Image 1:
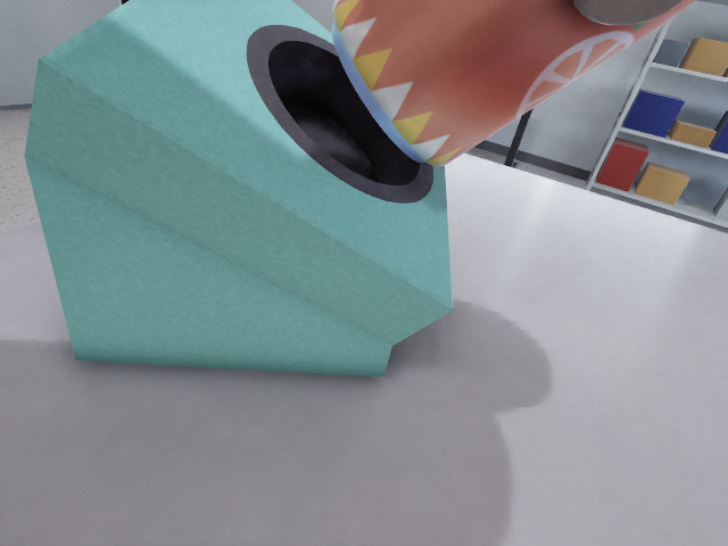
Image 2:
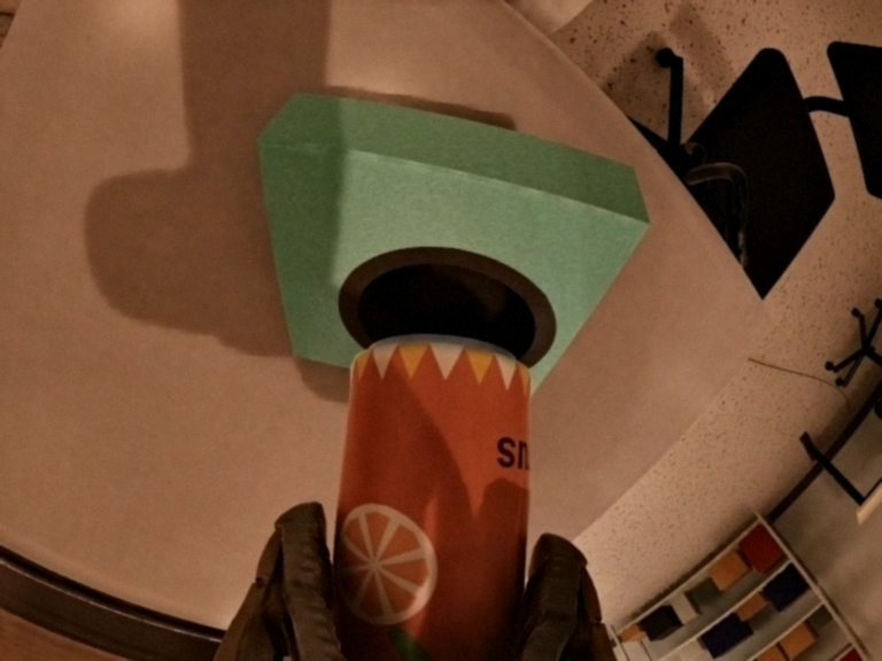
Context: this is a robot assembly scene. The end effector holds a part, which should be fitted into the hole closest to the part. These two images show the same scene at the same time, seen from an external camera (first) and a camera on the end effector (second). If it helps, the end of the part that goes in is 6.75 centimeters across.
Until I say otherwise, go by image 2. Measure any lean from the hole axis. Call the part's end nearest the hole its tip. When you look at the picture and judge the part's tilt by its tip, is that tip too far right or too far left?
The tip is too far left.
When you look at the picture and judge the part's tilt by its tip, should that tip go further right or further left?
The tip should go further right.
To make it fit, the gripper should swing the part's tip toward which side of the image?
Right
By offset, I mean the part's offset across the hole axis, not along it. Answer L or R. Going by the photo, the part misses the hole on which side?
R
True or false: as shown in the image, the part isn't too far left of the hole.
True
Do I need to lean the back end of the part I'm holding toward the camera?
Yes.
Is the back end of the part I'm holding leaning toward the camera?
No.
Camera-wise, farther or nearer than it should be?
Farther
